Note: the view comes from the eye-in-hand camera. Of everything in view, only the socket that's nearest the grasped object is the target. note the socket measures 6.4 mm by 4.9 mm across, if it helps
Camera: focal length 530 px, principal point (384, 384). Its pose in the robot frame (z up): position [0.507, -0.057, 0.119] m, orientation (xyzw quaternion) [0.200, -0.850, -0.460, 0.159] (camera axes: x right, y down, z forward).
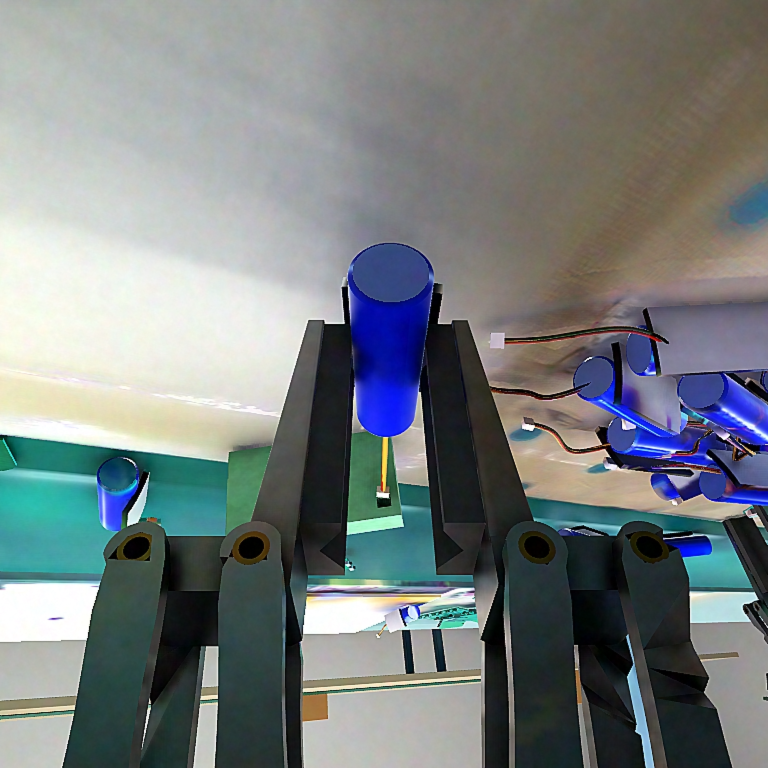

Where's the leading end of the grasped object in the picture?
(382, 493)
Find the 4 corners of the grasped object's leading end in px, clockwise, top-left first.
(377, 489), (389, 490), (388, 497), (376, 497)
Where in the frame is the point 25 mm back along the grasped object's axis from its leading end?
(383, 474)
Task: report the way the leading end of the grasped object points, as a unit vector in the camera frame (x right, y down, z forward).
[-0.01, 0.51, 0.86]
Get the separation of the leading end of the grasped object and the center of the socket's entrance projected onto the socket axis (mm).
2.4
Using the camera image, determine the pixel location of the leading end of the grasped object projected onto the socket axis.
(383, 500)
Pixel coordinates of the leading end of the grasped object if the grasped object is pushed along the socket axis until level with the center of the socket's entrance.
(383, 495)
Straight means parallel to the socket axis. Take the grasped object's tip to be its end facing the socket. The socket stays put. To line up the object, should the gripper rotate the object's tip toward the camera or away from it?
Rotate the tip 3° toward the camera.
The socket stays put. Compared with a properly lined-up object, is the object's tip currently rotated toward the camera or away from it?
The tip is rotated 3° away from the camera.
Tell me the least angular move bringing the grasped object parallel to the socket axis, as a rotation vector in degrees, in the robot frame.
[1, 1, 6]
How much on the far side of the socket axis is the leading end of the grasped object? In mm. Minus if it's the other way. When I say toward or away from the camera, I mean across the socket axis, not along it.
2.9
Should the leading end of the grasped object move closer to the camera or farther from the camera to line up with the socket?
closer
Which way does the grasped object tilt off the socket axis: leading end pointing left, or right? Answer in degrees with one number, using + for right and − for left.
-6
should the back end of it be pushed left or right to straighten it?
left
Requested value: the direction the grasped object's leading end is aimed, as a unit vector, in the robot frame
[-0.48, 0.88, -0.03]
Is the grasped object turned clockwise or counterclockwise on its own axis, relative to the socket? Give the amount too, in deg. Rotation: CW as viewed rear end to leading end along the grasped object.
10° clockwise
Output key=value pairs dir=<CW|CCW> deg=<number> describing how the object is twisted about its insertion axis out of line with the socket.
dir=CW deg=10
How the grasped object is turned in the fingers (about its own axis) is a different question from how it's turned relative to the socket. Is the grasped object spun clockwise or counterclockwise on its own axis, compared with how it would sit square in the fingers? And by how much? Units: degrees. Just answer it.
3° clockwise
